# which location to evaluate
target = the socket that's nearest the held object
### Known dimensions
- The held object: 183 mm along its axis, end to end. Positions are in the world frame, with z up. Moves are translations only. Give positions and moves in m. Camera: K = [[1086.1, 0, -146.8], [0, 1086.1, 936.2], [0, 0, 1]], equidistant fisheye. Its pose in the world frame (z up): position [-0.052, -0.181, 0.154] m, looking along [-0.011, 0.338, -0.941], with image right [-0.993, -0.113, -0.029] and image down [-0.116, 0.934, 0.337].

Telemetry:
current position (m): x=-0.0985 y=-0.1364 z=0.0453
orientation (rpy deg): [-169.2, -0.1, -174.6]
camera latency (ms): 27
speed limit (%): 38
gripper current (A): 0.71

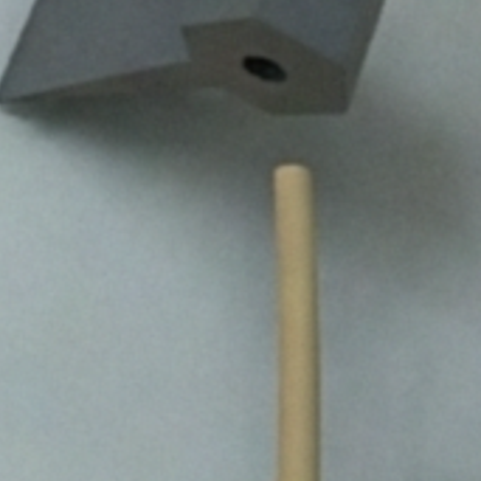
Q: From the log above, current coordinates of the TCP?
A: x=-0.0985 y=-0.1364 z=0.0453
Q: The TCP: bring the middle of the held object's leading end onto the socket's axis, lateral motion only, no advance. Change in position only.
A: x=0.0077 y=-0.0019 z=0.0043
